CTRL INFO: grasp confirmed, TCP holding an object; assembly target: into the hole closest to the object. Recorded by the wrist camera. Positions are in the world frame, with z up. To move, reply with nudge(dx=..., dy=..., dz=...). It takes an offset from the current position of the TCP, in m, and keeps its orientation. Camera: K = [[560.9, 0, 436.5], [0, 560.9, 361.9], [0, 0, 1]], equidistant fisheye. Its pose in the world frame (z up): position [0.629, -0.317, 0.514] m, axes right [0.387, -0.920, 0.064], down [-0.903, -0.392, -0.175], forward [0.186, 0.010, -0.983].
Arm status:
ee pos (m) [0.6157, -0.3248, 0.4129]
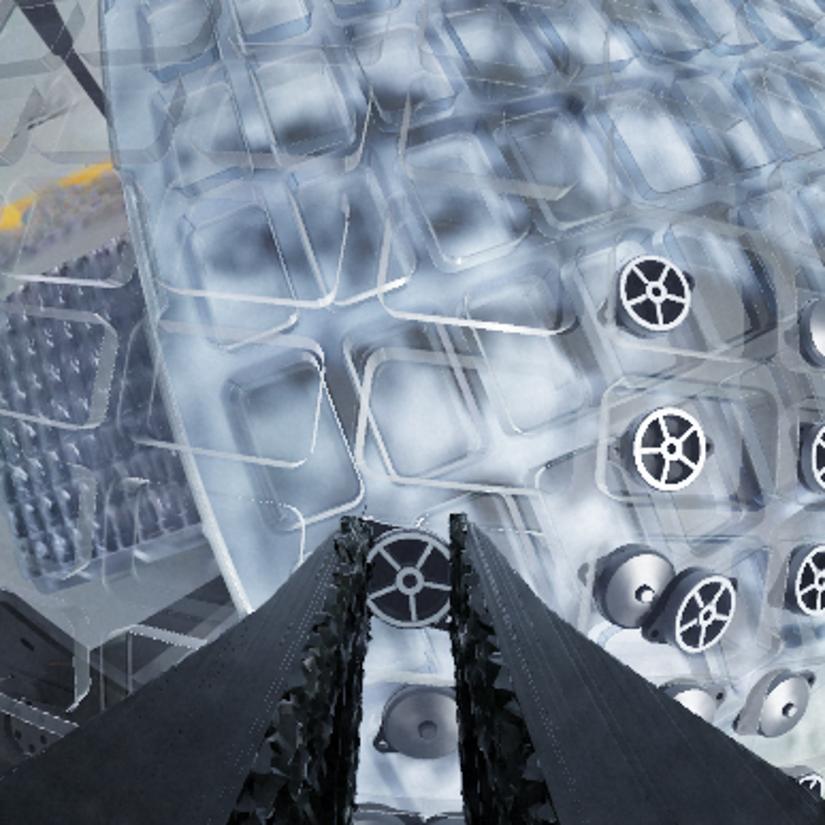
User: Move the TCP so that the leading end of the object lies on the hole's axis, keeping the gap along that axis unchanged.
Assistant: nudge(dx=-0.0006, dy=-0.0083, dz=0.0000)

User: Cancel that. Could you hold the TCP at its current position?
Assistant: nudge(dx=0.0000, dy=0.0000, dz=0.0000)
